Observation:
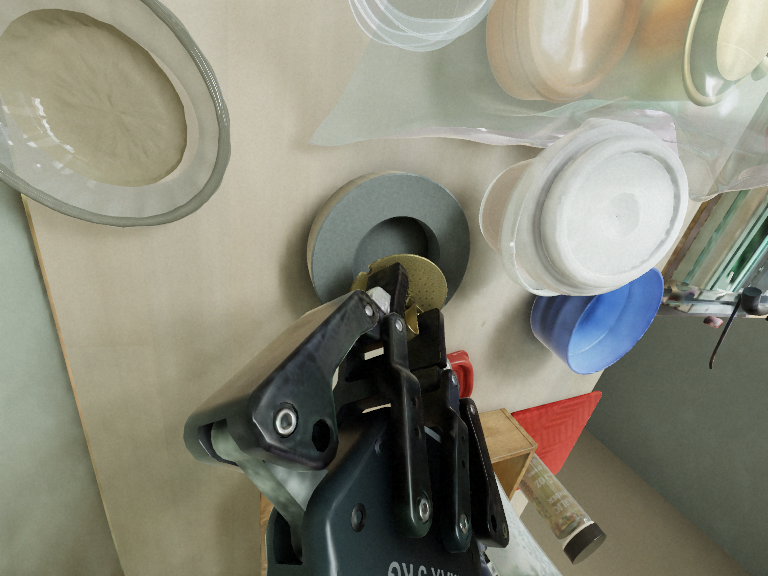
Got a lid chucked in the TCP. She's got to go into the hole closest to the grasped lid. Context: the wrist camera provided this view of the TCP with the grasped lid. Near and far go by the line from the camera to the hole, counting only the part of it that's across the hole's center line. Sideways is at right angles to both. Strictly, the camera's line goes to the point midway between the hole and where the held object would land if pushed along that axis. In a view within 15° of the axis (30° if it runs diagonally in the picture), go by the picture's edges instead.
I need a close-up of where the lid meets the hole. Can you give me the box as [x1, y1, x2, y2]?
[230, 190, 460, 420]
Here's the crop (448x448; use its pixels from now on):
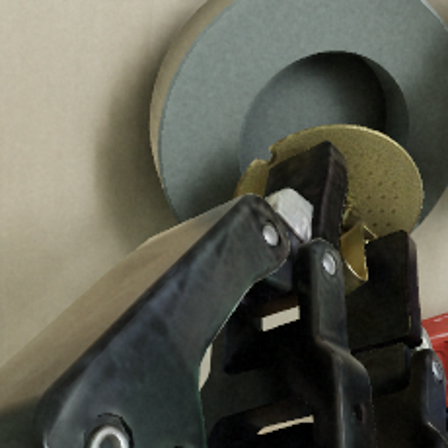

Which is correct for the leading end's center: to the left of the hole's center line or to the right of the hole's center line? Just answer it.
left

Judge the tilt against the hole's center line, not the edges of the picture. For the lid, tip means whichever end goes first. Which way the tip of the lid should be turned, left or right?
It should be turned to the left.

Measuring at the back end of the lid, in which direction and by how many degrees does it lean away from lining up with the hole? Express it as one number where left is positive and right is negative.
+14°

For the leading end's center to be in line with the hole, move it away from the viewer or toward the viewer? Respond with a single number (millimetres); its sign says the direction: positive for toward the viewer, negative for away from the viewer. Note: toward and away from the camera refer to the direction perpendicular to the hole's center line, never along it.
+5.5

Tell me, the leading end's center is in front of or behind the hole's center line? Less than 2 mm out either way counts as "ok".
behind

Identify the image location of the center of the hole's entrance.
(327, 144)

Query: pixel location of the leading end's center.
(327, 209)

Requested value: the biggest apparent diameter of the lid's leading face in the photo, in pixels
193

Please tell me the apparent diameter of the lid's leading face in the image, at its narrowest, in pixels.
154

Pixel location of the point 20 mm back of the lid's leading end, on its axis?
(340, 251)

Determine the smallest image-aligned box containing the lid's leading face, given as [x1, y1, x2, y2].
[230, 121, 420, 281]

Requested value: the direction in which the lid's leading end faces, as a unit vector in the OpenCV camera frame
[-0.14, -0.55, 0.82]

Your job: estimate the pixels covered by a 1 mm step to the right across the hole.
3.1

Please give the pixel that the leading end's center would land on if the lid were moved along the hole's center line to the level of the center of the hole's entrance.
(306, 186)

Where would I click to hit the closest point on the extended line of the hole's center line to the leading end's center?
(350, 164)
